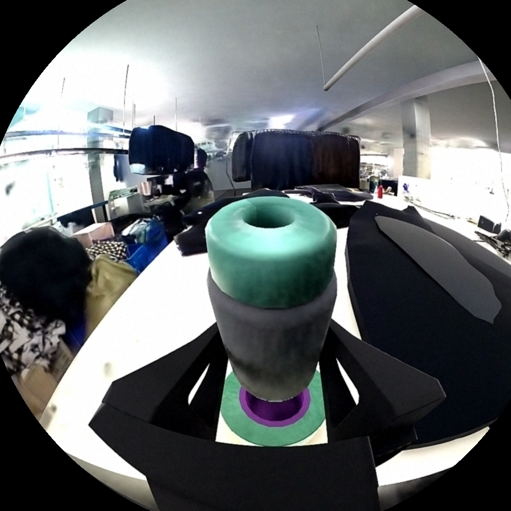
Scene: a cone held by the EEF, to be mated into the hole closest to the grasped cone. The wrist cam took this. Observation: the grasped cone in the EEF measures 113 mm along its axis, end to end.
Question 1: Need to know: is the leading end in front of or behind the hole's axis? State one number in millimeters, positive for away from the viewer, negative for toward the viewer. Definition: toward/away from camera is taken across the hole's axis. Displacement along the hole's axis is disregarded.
-5
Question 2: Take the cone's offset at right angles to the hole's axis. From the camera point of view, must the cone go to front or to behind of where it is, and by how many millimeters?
To behind, 5 mm
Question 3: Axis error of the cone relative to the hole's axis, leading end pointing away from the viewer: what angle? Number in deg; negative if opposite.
11
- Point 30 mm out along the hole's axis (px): (273, 381)
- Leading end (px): (273, 369)
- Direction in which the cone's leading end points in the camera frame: [0.03, 0.83, 0.55]
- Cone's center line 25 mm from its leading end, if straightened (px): (273, 348)
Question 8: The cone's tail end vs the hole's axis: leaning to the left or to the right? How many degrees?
0 degrees
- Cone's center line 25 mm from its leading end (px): (273, 354)
